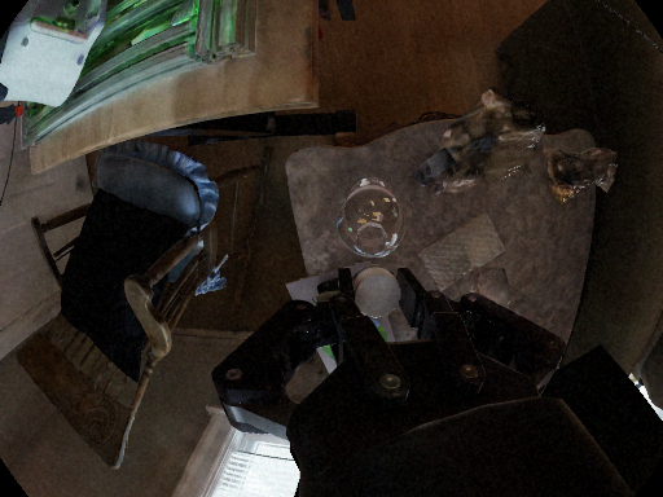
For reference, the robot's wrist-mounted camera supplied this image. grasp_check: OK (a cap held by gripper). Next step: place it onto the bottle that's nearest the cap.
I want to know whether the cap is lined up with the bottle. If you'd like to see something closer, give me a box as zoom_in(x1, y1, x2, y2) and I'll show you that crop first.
zoom_in(310, 170, 460, 320)
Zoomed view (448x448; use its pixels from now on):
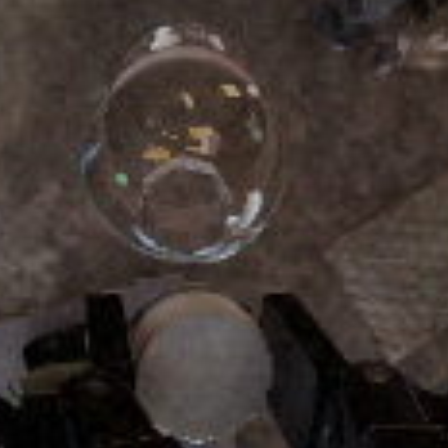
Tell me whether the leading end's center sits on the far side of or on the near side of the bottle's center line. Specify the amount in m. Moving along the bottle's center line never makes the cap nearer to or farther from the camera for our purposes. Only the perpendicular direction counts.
far side, 0.0152 m
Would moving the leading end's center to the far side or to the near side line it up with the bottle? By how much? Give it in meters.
near side, 0.0152 m
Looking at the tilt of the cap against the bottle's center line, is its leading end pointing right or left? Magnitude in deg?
left, 9.7 deg
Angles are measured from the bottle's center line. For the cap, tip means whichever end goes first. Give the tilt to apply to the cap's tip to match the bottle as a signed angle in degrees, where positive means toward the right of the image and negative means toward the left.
+9.7°
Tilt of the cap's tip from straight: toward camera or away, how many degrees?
Away, 9.5°
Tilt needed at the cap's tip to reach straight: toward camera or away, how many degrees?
Toward, 9.5°
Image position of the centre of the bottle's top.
[184, 211]
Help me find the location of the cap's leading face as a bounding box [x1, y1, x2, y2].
[120, 282, 261, 418]
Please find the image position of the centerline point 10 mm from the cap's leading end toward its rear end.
[200, 368]
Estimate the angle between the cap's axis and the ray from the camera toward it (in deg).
21.6 deg
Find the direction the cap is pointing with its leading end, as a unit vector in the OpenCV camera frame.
[-0.02, -0.19, 0.98]
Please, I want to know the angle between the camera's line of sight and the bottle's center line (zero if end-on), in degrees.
18.8 deg
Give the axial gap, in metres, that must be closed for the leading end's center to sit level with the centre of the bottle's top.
Unclear at this size: probably 0.0290 to 0.0510 m. A closer look would help.
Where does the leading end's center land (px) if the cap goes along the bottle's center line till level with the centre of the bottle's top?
[191, 266]
